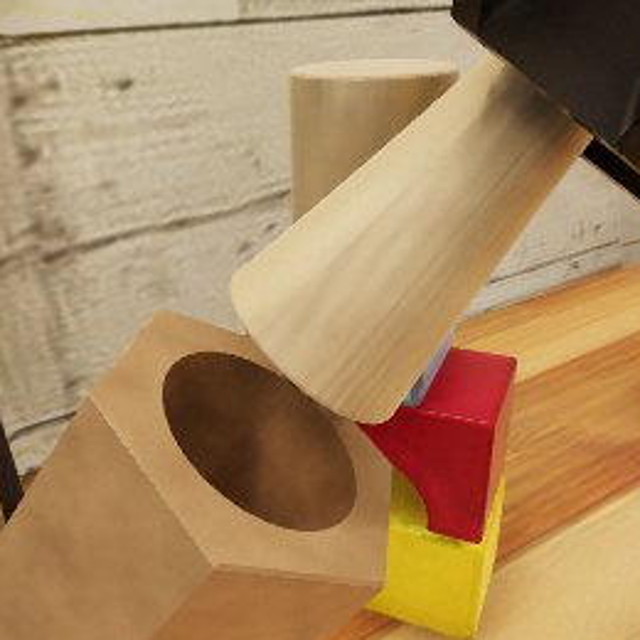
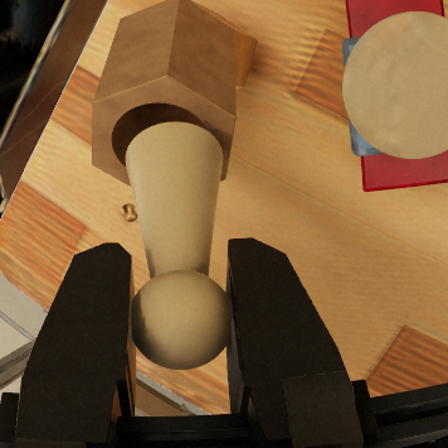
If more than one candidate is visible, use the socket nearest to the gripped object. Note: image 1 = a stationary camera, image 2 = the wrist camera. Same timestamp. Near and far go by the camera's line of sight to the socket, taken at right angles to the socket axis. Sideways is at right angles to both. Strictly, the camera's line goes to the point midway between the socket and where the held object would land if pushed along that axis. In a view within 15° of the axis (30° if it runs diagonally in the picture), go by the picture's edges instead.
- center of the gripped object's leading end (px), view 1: [311, 346]
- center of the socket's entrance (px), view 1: [264, 433]
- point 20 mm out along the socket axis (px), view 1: [368, 311]
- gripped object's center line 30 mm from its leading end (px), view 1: [503, 137]
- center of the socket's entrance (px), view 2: [161, 143]
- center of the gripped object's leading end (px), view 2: [174, 158]
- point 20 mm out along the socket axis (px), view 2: [153, 193]
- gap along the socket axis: 10.3 mm
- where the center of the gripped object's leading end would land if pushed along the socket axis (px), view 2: [177, 134]
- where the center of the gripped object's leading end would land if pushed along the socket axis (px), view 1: [264, 403]
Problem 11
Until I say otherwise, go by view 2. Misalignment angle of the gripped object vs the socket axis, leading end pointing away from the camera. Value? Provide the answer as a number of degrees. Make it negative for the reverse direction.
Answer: -1
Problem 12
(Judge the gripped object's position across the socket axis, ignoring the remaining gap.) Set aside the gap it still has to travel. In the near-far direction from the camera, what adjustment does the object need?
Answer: Move it farther from the camera.
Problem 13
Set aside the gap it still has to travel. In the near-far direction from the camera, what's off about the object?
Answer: It's too near the camera.
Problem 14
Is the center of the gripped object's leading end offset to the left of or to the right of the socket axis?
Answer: right
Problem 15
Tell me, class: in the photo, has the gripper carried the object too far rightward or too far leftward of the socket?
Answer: It has carried it too far rightward.
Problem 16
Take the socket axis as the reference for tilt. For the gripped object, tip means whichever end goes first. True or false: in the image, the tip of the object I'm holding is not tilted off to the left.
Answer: False
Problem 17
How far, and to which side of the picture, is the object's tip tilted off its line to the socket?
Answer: 6° to the left
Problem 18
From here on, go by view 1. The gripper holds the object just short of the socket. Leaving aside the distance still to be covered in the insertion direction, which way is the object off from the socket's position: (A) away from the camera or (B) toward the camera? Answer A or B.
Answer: A
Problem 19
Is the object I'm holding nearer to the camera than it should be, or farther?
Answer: It's farther than it should be.
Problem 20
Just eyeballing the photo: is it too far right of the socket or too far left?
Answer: It's too far left.
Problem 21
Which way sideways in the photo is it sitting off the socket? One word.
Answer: left
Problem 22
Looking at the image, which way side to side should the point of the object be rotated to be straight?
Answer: Right
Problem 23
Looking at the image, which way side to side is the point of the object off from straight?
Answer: Left
